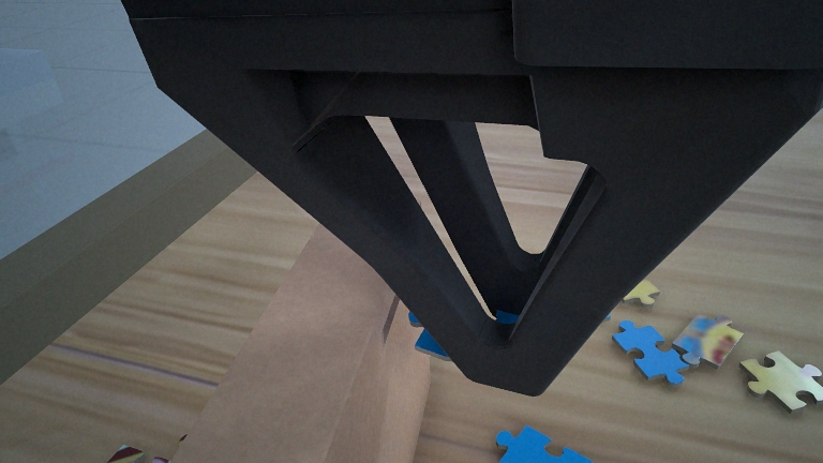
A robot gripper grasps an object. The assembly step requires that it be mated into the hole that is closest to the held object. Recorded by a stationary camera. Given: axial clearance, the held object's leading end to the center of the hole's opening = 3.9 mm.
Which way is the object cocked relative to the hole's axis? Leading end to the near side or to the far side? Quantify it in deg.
13 degrees to the far side
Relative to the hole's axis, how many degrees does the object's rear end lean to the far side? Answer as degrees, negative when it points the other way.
-13
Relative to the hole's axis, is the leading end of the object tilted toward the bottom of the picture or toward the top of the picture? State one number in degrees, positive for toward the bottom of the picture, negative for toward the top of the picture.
-12
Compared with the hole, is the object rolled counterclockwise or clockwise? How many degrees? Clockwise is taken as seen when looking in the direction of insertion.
13 degrees counterclockwise
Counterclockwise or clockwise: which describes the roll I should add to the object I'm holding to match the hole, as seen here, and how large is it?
Clockwise, 13°.
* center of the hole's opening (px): (393, 309)
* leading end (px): (410, 312)
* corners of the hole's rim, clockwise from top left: (401, 277), (402, 291), (384, 345), (382, 330)
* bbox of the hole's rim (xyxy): [382, 277, 402, 345]
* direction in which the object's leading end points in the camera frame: [-0.88, -0.23, 0.42]
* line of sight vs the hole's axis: 78 degrees
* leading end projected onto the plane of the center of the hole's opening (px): (392, 310)
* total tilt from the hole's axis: 18 degrees
